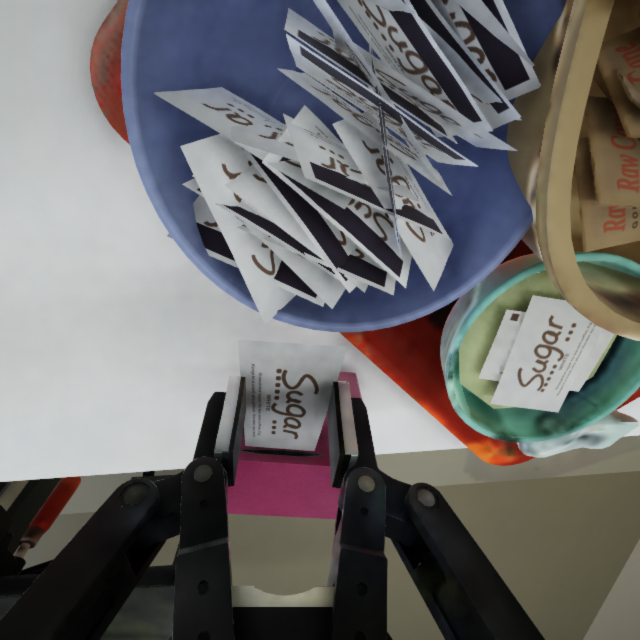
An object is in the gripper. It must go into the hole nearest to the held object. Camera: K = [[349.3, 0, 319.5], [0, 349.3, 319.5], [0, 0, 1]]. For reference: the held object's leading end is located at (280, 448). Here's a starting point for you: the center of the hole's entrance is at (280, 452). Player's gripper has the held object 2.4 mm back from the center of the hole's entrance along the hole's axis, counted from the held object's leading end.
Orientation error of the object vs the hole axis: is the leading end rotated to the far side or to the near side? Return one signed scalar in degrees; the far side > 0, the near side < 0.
8

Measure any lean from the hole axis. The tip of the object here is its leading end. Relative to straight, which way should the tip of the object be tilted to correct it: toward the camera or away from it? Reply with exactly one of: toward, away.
toward

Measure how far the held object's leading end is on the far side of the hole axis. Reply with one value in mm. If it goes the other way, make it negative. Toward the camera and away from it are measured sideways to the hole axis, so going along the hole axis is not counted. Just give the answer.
0.3

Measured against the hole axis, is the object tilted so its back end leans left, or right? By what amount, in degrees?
right, 1°
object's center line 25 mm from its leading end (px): (284, 413)
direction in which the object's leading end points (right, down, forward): [-0.15, 0.83, 0.54]
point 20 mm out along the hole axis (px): (284, 420)
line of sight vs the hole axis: 44°
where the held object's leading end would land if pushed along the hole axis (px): (279, 452)
